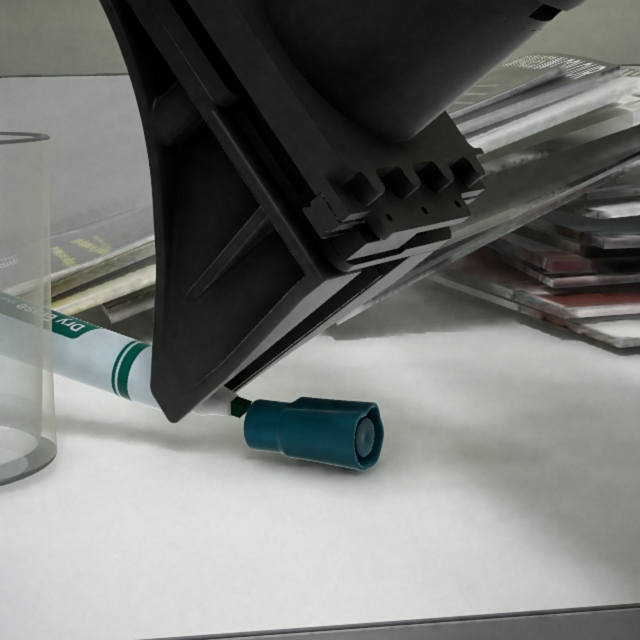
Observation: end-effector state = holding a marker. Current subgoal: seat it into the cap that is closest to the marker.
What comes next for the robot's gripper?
Tilt the marker's rear end 11 deg toward the bottom of the picture and 3 deg away from the viewer, pivoting on its leading end. Move the marker 4.0 mm toward the bottom of the picture. Then guide it straight in.
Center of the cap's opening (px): (256, 424)
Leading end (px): (249, 408)
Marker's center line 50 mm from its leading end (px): (105, 358)
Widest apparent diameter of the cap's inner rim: 45 px
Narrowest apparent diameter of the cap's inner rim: 23 px
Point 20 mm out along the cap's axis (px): (196, 417)
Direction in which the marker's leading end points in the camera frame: [0.85, 0.27, -0.45]
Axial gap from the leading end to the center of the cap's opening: 3.6 mm
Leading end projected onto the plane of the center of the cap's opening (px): (260, 410)
